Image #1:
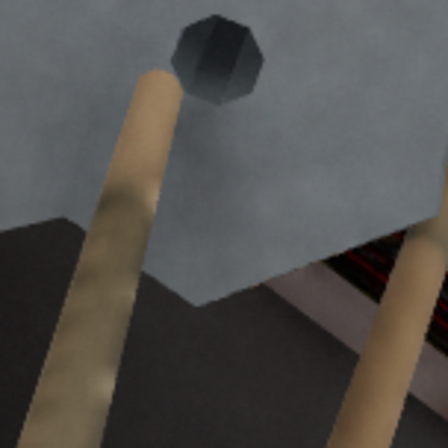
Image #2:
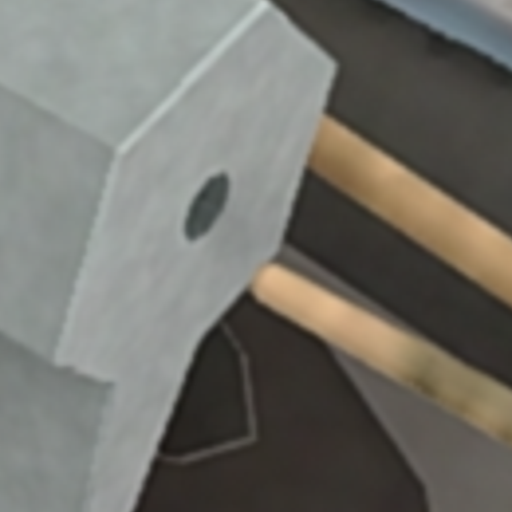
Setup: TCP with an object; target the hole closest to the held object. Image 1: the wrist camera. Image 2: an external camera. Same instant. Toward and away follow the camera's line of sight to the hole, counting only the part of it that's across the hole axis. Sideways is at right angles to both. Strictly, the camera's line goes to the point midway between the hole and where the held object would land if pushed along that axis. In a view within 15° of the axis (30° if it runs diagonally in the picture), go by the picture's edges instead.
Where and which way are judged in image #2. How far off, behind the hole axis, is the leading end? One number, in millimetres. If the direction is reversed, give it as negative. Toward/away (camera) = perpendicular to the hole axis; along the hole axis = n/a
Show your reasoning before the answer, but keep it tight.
Image #2: leading end at (256, 275), hole at (207, 206)
Image #1: leading end at (161, 82), hole at (217, 60)
Let g be the gap along the axis, d the offset away from image #2's camera, and s the offset downward in image #2
s ≈ 2.8 mm
In image #2 it looks 6.1 mm out along the axis: 0.92 g + 0.4 d = 6.1
In image #1 it looks 2.7 mm out along the axis: 0.33 g + 0.9 d + 0.28 s = 2.7
Solving: g = 6.8 mm, d = -0.4 mm
Final answer: -0.4
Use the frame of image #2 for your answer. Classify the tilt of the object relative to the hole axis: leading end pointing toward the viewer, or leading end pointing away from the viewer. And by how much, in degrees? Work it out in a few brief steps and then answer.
If it were straight, the object would be seen about 68° from end-on
It's seen about 81° from end-on
Its rear end leans 81 - 68 = 13° away from the viewer, so its leading end points toward the viewer
Final answer: toward, 13 deg
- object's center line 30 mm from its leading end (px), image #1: (78, 373)
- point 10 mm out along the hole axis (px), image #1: (197, 109)
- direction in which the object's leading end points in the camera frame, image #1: [0.13, -0.63, 0.77]
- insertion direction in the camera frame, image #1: [0.13, -0.44, 0.89]
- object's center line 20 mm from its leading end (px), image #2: (476, 398)
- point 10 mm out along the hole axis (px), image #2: (307, 263)
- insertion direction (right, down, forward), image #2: [-0.83, -0.39, 0.40]
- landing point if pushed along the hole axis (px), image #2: (187, 236)
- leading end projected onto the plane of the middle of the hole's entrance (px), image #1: (176, 50)
